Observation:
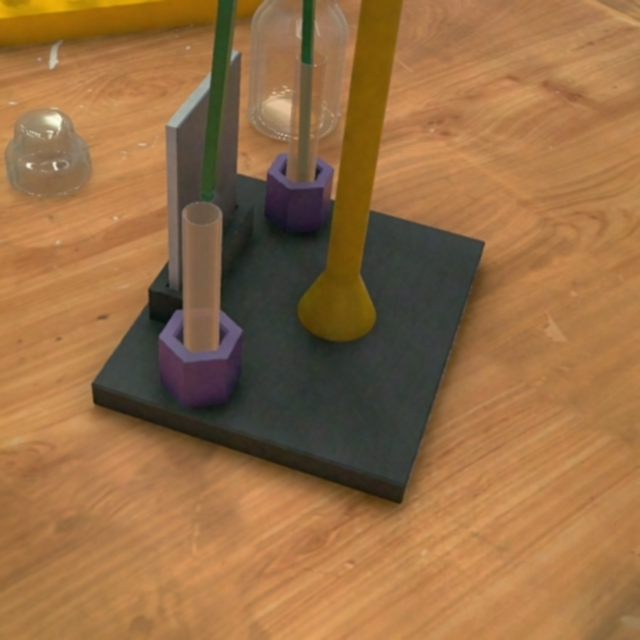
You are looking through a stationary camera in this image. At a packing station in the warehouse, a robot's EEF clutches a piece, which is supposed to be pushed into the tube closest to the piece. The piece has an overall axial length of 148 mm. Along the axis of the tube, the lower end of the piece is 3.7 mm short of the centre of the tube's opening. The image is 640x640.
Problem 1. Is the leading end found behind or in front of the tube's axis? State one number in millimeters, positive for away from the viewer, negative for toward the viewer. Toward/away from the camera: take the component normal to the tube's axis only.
2.1
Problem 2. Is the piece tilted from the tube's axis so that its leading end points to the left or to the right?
Left
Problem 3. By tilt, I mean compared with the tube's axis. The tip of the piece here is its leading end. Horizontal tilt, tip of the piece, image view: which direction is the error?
Left
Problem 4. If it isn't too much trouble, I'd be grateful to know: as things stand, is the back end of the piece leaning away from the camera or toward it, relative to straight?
Toward
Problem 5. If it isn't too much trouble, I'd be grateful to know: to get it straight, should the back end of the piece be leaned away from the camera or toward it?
Away
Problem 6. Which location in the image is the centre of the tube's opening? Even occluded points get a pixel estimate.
(202, 213)
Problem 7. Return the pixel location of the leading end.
(206, 200)
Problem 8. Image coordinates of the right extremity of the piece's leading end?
(213, 200)
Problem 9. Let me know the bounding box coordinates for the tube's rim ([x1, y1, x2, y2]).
[185, 203, 218, 224]
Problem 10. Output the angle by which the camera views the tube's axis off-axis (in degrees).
52 degrees
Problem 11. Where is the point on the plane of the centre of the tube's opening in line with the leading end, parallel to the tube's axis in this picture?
(206, 209)
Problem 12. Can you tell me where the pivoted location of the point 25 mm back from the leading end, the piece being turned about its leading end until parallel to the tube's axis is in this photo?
(207, 132)
